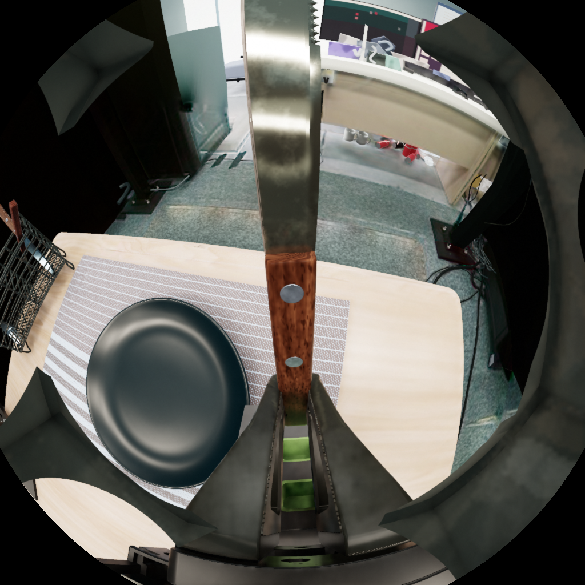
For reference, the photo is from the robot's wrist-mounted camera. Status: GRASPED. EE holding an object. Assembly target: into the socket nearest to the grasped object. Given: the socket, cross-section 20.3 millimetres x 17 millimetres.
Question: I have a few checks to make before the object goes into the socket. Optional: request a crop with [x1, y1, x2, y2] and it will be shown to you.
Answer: [210, 320, 400, 510]
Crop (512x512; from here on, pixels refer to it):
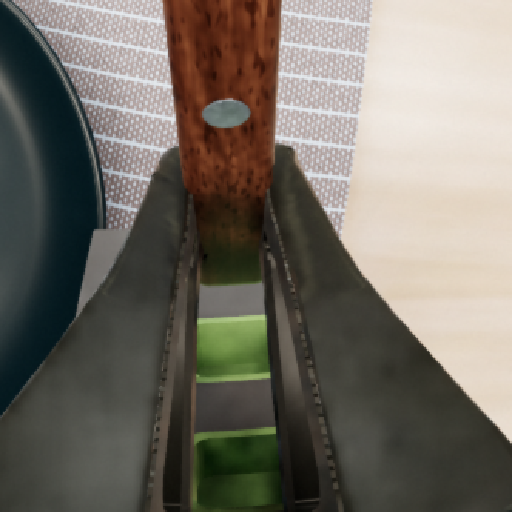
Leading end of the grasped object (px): (230, 265)
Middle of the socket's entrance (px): (234, 347)
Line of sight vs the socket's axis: 40°
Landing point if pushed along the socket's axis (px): (233, 341)
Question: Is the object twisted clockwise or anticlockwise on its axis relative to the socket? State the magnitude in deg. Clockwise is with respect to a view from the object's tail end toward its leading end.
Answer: Clockwise, 1°
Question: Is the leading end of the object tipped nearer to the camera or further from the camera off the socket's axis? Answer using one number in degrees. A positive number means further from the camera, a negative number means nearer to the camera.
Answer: +27
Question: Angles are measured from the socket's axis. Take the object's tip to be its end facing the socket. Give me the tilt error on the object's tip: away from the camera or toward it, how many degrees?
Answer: Away from the camera, 27°
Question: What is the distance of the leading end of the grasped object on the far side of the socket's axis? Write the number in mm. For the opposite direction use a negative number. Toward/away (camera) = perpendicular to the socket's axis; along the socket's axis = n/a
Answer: +1.8
